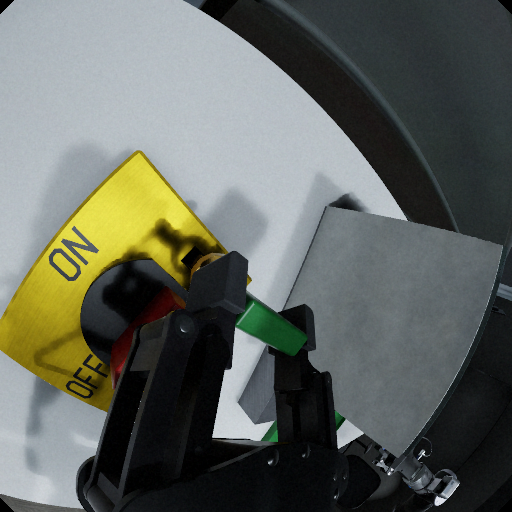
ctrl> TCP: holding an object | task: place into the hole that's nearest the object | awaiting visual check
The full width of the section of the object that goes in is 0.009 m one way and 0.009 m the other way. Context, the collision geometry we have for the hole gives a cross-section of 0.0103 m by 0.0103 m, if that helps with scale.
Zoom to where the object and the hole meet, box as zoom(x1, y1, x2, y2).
zoom(140, 210, 240, 310)
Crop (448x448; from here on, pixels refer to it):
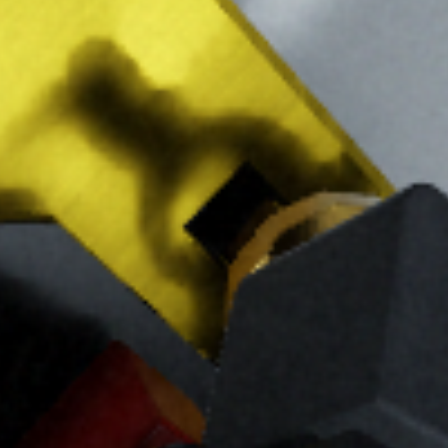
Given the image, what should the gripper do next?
Roll the object 8 degrees clockwise, as seen from its tail end. Move the object 2.3 mm to the left and 2.3 mm toward the top of the picture. Then slide it straight in.
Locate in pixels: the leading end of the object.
(264, 239)
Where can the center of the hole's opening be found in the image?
(244, 223)
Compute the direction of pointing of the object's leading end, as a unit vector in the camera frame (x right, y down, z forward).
[-0.52, -0.27, 0.81]
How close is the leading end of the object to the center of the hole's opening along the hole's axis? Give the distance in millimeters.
0.8 mm
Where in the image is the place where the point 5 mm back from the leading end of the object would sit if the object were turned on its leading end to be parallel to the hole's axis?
(277, 250)
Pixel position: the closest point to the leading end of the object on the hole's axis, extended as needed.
(246, 225)
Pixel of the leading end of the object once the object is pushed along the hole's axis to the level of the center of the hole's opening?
(262, 237)
